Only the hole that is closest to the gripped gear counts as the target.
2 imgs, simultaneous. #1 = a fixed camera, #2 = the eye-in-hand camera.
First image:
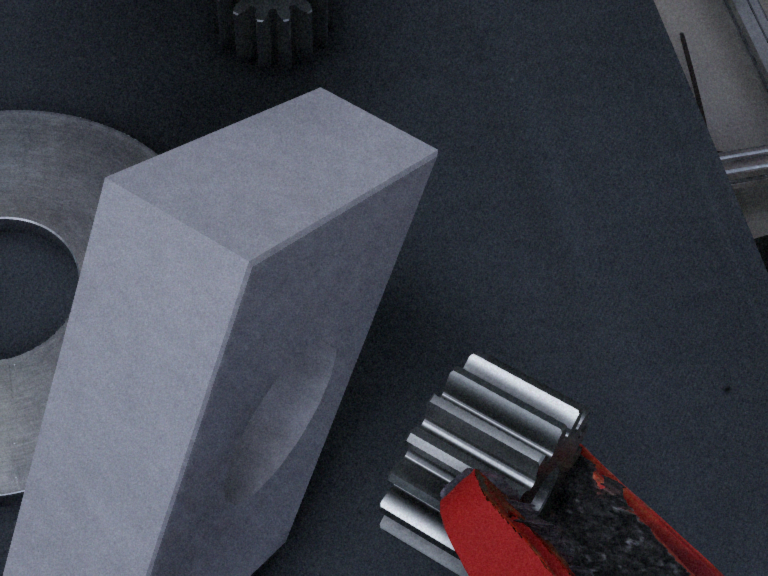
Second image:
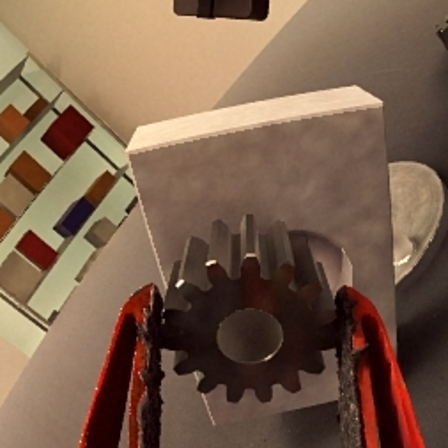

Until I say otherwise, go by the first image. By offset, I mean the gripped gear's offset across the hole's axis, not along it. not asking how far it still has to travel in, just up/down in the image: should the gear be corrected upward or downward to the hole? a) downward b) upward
a

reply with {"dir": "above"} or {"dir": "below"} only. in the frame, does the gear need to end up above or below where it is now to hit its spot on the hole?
{"dir": "below"}

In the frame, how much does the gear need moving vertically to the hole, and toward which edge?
13.4 mm, toward the bottom edge

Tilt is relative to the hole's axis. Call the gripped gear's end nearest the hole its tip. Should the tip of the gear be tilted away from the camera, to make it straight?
No

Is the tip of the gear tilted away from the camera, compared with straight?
Yes

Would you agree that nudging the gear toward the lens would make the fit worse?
Yes

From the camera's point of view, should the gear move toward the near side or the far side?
Toward the far side.

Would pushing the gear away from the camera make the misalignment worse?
No
